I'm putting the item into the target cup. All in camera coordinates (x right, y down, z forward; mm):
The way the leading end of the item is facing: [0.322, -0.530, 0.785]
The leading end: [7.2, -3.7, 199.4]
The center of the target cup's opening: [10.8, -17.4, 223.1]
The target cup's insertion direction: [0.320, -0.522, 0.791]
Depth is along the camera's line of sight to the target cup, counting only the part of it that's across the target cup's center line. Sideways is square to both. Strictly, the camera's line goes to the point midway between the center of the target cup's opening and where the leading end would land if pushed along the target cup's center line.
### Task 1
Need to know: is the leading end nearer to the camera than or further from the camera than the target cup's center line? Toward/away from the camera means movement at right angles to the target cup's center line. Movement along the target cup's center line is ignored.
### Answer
nearer

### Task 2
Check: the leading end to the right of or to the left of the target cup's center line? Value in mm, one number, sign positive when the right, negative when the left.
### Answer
4.1

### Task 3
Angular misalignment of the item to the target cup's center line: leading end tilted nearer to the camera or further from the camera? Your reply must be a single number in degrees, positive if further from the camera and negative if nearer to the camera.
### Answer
-1
